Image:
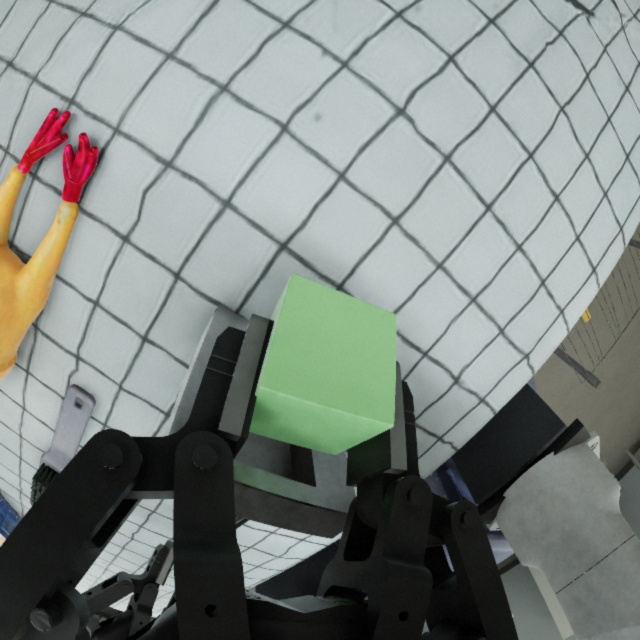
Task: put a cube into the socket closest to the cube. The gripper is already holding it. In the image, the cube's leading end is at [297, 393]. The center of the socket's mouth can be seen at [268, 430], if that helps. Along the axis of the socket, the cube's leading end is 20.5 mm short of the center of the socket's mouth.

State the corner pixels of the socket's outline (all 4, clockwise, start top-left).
[229, 377], [307, 413], [316, 487], [215, 451]

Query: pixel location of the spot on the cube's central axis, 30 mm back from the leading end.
[332, 354]

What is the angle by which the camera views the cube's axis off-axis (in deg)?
28°

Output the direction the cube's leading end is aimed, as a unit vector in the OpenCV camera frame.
[-0.37, 0.54, 0.76]

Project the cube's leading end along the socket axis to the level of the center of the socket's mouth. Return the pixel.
[268, 429]

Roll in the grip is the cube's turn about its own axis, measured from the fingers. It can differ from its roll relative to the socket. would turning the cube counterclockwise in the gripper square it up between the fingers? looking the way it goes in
yes

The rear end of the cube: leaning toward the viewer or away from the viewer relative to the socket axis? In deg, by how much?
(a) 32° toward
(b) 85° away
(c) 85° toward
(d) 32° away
a

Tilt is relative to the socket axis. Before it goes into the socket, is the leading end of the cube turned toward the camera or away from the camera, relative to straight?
away

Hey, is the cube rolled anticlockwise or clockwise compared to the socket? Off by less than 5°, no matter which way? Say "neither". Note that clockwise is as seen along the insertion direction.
neither
